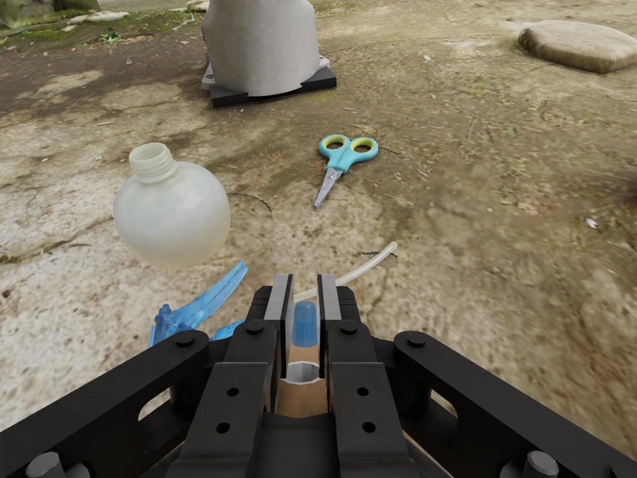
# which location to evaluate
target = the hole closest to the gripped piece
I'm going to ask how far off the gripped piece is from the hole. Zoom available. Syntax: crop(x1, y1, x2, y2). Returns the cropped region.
crop(250, 250, 390, 390)
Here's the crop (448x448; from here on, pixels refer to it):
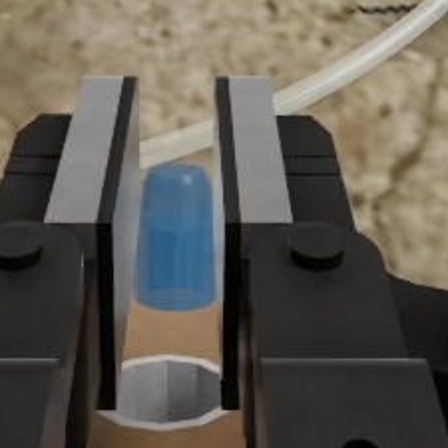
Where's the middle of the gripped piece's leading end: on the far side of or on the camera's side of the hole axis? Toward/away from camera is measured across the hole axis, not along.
camera's side
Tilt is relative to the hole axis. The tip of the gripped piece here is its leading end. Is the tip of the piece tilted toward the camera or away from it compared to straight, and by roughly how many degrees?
Toward the camera, 4°
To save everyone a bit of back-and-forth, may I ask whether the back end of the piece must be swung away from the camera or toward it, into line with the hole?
Toward
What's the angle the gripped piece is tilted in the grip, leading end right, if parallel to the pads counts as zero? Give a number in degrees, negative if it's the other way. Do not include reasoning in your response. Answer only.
0
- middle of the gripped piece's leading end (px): (175, 297)
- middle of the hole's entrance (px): (164, 390)
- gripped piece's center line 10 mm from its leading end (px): (176, 222)
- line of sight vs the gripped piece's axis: 71°
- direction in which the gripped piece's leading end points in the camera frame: [-0.01, 1.00, 0.05]
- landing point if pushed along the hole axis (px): (176, 397)
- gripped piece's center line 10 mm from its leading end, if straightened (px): (175, 224)
